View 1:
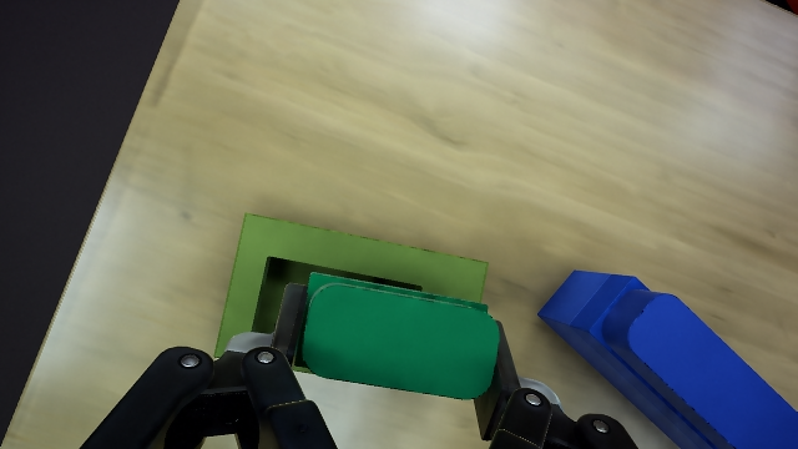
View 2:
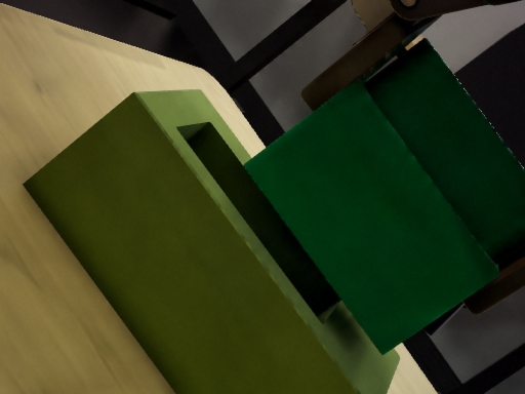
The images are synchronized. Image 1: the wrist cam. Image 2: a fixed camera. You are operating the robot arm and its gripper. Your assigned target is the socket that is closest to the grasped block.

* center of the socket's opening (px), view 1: (338, 311)
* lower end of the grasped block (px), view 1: (380, 323)
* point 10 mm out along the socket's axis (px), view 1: (338, 314)
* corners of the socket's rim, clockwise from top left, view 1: (267, 255), (422, 286), (406, 366), (249, 338)
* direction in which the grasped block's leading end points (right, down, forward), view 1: [-0.15, 0.07, 0.99]
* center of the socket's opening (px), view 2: (263, 217)
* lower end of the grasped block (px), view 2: (320, 251)
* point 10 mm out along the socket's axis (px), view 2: (290, 196)
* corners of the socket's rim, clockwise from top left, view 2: (175, 127), (210, 121), (342, 298), (322, 324)
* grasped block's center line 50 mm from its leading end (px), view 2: (467, 145)
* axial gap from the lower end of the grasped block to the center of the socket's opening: 7 mm
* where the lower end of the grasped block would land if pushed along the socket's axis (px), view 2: (299, 266)
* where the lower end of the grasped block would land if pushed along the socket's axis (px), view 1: (378, 320)
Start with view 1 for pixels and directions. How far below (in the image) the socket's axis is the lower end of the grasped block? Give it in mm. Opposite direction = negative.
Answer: 4
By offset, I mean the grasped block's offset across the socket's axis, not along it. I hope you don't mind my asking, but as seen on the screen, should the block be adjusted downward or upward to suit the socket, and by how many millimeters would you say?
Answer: Upward, 4 mm
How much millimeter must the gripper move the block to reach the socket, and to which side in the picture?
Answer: 17 mm to the left
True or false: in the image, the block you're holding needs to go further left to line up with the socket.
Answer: True
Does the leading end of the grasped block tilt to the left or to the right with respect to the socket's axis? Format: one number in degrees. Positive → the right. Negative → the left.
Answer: -1
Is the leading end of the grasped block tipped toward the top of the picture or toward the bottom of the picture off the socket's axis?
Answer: down
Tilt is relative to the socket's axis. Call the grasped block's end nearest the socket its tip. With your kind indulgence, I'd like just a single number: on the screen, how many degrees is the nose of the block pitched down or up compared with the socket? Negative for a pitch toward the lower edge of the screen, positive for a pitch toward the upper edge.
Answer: -2°
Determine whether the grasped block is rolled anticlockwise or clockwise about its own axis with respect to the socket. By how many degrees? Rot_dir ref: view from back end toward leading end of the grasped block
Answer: anticlockwise, 1°
